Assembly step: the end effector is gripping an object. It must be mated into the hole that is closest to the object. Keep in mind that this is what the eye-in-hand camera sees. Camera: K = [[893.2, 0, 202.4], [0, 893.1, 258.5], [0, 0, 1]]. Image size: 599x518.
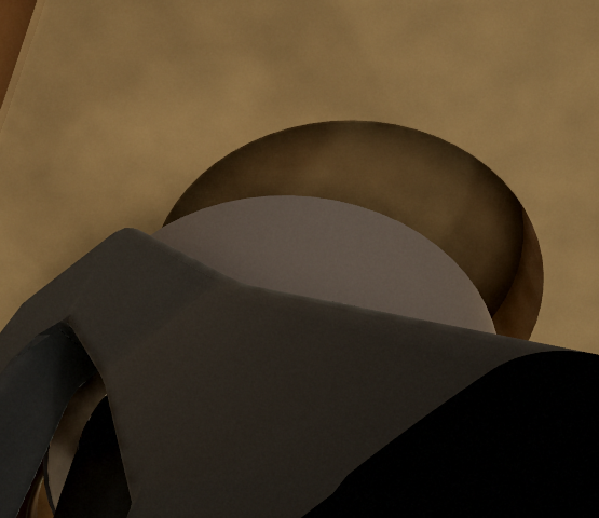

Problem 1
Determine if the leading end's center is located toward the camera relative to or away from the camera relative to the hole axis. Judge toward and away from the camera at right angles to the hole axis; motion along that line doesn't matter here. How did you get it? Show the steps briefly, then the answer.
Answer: Leading end at (285,376), hole at (341,299)
Gap along the axis ≈ 11.1 mm
Pushed straight in, it lands at (287,316)
Its miss has a component of 15.4 px away from the camera
Scale that way ≈ 6.92 px/mm
Offset = 15.4 / 6.92 = 2.2 mm
So: away
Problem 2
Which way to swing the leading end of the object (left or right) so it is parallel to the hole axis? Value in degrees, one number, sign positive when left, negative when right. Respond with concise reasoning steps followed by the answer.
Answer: Leading end at (285,376)
10 mm back along its center line: (283,440)
If it were straight, that would be at (284,441)
The difference has a component of 0.4 px left
At about 10.13 px/mm, that's 0.4 / 10.13 = 0.0 mm
Its tail end leans asin(0.0 / 10) = 0° that way
So: 0
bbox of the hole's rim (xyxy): [149, 121, 543, 441]
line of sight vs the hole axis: 35 deg
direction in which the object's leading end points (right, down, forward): [0.10, -0.52, 0.85]
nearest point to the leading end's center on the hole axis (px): (344,360)
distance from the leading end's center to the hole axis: 6.7 mm
